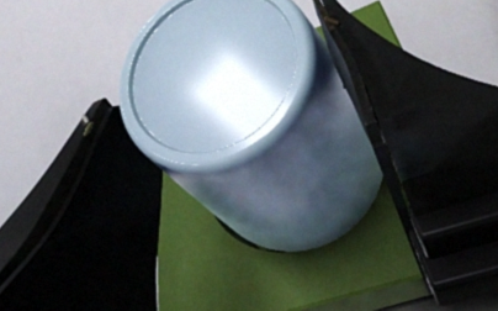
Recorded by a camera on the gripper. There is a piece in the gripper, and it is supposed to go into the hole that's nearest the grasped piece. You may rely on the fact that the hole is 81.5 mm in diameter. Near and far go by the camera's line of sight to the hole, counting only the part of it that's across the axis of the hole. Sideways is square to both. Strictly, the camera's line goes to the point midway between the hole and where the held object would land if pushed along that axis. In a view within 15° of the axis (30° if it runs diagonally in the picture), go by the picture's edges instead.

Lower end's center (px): x=289, y=150
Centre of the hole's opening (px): x=285, y=151
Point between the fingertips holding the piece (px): x=223, y=70
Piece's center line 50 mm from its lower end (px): x=248, y=106
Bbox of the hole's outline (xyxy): [203, 69, 381, 252]
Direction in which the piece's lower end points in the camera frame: [0.34, 0.43, 0.84]
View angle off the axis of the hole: 33°
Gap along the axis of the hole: 7.3 mm
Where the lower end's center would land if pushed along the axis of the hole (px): x=295, y=157

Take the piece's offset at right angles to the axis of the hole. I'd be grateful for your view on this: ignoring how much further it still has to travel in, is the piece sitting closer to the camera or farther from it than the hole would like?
closer

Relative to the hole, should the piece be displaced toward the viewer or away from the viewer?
Away from the viewer

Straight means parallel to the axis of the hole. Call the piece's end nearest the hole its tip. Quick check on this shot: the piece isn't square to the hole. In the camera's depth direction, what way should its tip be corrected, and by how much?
Toward the camera, 11°

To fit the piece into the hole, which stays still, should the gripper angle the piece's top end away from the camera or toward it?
Angle the top end 11 degrees away from the camera.
